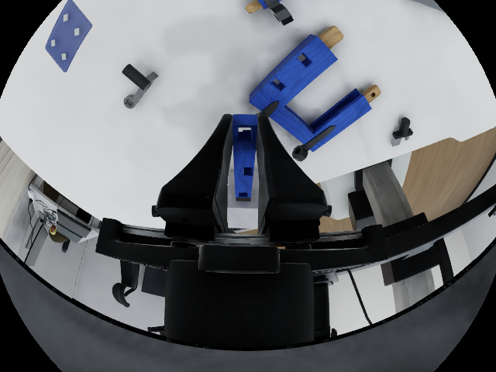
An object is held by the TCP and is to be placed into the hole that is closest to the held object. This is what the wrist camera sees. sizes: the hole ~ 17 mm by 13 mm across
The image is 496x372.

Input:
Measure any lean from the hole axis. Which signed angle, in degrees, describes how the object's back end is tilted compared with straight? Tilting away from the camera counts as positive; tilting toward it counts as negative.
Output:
-6°
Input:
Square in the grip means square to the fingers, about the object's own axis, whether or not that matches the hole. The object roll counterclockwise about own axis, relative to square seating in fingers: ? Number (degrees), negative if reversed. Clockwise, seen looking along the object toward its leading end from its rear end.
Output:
+2
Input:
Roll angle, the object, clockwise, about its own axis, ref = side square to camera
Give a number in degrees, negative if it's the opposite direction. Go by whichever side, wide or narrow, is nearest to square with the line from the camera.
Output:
-2
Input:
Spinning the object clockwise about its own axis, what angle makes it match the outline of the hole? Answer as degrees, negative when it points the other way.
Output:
+3
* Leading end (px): (243, 192)
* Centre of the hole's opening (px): (242, 196)
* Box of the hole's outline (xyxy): [234, 191, 250, 201]
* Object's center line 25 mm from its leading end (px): (243, 178)
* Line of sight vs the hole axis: 35°
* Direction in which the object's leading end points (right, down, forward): [-0.04, 0.53, 0.85]
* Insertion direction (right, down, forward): [-0.03, 0.62, 0.79]
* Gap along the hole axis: 7 mm
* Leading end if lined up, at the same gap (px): (243, 192)
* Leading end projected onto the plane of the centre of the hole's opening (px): (243, 196)
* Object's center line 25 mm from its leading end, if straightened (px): (243, 176)
